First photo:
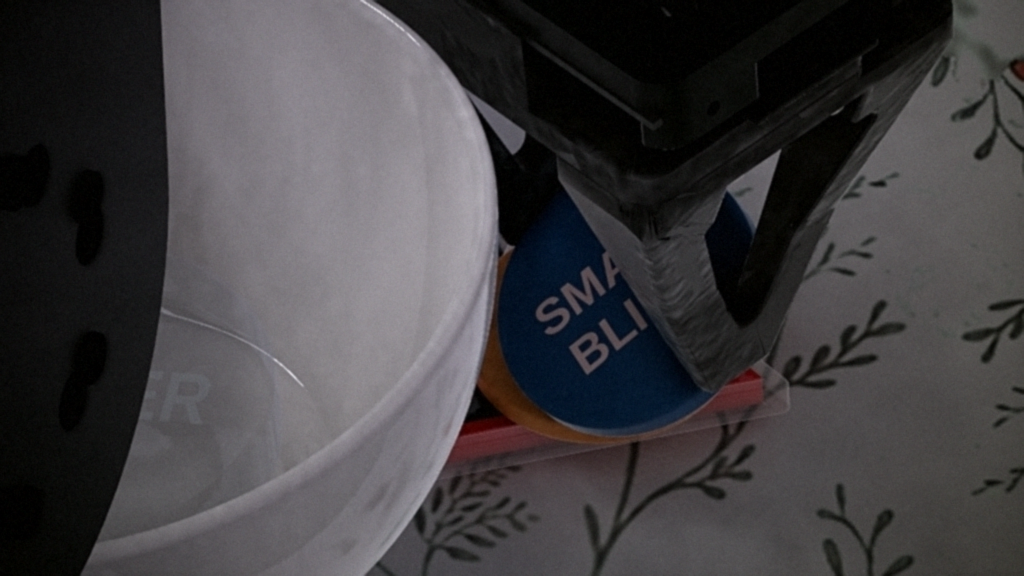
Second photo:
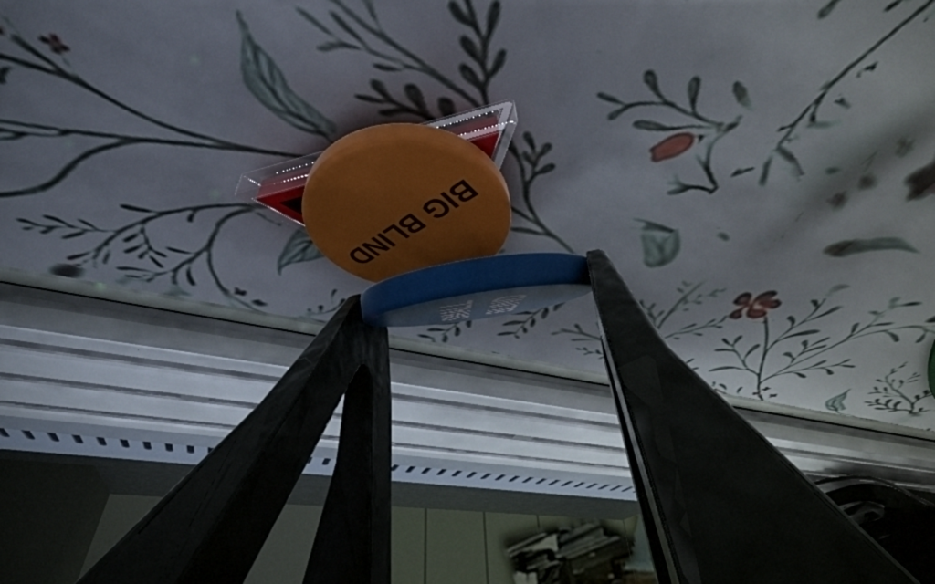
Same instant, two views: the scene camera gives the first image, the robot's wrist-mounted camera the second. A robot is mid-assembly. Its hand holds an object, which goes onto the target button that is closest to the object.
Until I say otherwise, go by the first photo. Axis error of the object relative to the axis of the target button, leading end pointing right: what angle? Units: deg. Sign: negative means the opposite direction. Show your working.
Leading end at (637,302)
10 mm back along its center line: (612,282)
If it were straight, that would be at (634,263)
The difference has a component of 23.5 px left
At about 5.91 px/mm, that's 23.5 / 5.91 = 4.0 mm
Its back end leans asin(4.0 / 10) = 24° that way, so its leading end points right
Final answer: 24
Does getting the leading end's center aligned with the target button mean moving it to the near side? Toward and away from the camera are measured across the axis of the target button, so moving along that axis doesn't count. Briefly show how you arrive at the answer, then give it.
The first photo: leading end at (637,302), target button at (602,318)
The second photo: leading end at (475,282), target button at (408,226)
Let g be the gap along the axis, d the offset away from the first photo's camera, and s the offset to the right in the first photo
s ≈ 6.4 mm
In the first photo it looks 2.0 mm out along the axis: 0.67 g + 0.74 d = 2.0
In the second photo it looks 14.9 mm across the axis (right is positive): -0.97 d + 0.25 s = 14.9
Solving: g = 18.1 mm, d = -13.7 mm
Final answer: no
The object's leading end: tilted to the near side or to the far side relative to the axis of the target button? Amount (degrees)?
far side, 17 deg
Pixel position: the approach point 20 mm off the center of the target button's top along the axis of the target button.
(594,241)
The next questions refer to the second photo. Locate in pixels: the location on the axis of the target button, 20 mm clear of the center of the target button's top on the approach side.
(405,293)
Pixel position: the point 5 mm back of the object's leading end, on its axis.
(479,305)
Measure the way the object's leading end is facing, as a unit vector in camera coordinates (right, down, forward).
[-0.14, -0.98, 0.15]
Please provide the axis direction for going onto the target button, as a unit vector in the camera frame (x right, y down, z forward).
[-0.04, -0.80, 0.60]
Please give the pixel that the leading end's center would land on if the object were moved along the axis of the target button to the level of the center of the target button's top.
(472,221)
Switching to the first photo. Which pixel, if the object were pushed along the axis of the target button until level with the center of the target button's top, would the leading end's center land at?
(643,373)
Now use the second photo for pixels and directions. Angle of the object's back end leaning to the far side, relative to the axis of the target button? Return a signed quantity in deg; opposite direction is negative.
28
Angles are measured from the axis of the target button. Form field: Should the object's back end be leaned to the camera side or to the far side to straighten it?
The back end should be leaned 28° to the camera side.
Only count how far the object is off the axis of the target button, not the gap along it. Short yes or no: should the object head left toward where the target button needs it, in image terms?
Yes
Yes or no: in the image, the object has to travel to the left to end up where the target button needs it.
Yes
